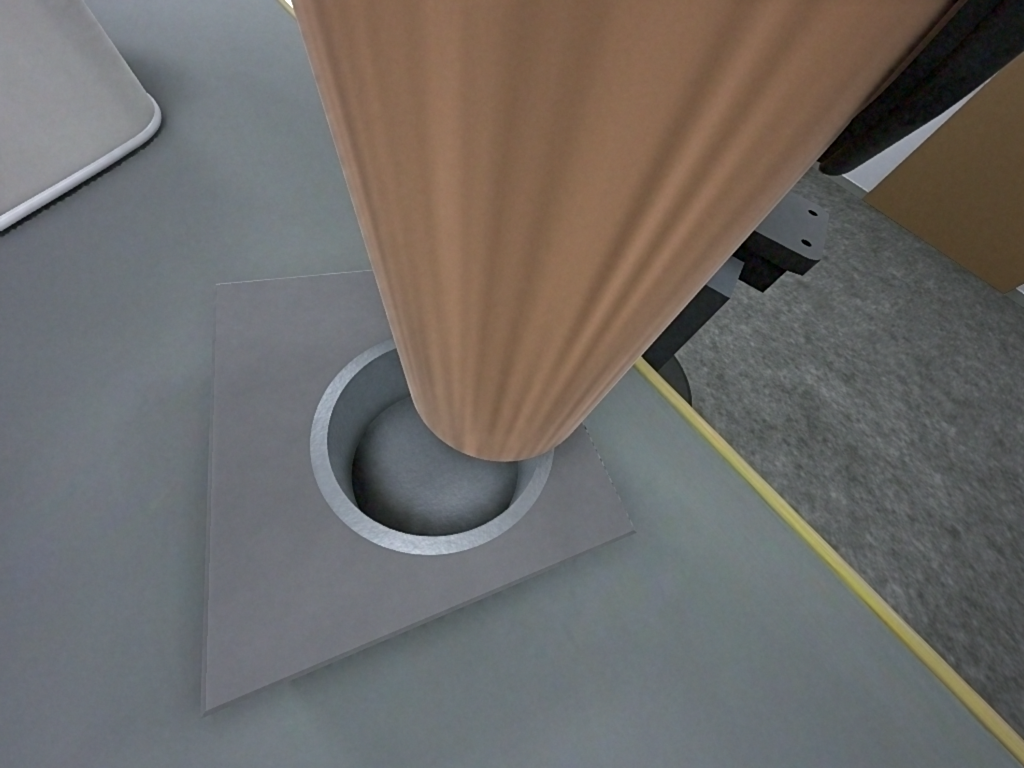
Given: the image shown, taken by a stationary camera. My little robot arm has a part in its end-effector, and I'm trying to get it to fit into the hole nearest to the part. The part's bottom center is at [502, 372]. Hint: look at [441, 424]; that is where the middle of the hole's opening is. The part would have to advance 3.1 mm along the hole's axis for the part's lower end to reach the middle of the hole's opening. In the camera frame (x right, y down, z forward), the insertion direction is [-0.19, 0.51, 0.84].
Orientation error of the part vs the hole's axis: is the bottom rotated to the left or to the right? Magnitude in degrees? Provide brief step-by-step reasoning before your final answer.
Bottom at [502, 372]
50 mm back along its center line: [547, 170]
If it were straight, that would be at [569, 153]
The difference has a component of 21.1 px to the left
At about 8.34 px/mm, that's 21.1 / 8.34 = 2.5 mm
Its tail end leans asin(2.5 / 50) = 3° that way, so its bottom points to the right
Final answer: right, 3°

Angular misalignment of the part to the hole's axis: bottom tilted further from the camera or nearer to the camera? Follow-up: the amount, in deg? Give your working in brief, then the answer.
If it were straight, the part would be seen about 34° from end-on
It's seen about 29° from end-on
Its tail end leans 34 - 29 = 5° nearer to the camera, so its bottom points further from the camera
Final answer: further, 5°

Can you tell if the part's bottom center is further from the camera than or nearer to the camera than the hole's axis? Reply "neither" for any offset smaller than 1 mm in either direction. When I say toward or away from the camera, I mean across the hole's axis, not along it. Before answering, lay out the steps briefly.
Bottom at [502, 372], hole at [441, 424]
Gap along the axis ≈ 3.1 mm
Pushed straight in, it lands at [499, 378]
Its miss has a component of 55.9 px further from the camera
Scale that way ≈ 3.72 px/mm
Offset = 55.9 / 3.72 = 15.0 mm
Final answer: further
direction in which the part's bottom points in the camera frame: [-0.13, 0.44, 0.89]
